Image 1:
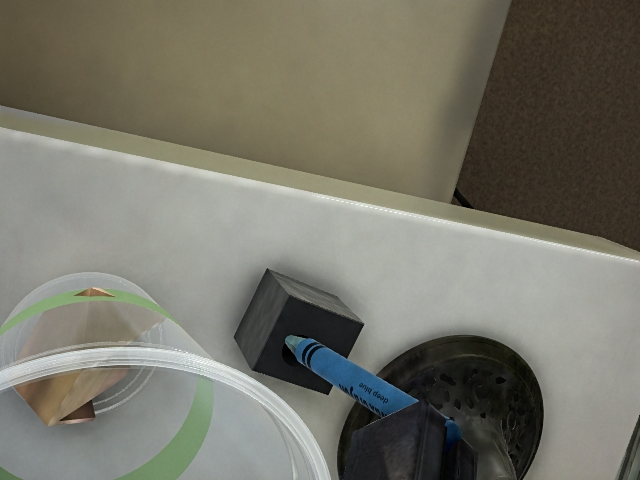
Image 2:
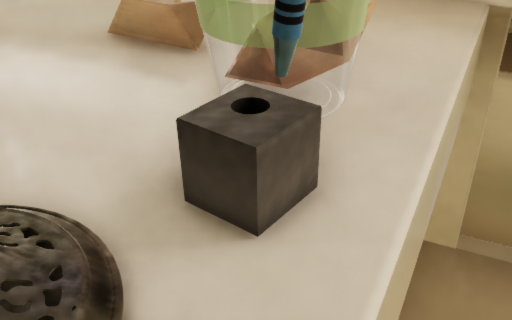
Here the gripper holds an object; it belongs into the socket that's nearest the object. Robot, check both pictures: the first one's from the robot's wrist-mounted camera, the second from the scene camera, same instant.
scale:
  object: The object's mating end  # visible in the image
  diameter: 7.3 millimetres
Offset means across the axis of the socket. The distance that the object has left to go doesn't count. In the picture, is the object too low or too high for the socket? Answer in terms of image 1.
It's too high in the picture.
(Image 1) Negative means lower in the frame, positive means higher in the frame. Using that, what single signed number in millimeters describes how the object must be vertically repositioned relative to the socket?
-8 mm
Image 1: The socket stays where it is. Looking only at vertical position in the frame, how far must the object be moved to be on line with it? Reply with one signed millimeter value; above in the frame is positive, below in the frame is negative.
-8 mm
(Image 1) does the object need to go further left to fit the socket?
no
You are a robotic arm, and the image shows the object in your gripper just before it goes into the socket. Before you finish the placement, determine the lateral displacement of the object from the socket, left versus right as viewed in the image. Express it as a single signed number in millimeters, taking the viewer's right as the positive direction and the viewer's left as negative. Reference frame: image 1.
-5 mm
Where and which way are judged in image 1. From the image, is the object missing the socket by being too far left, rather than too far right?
Yes
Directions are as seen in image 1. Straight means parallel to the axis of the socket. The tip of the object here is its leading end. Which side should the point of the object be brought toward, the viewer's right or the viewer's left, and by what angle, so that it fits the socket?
The viewer's right, 8.1°
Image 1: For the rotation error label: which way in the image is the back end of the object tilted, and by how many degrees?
Right, 8.1°
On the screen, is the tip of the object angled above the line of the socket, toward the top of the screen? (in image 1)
No
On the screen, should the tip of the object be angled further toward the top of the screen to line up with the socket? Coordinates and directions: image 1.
Yes
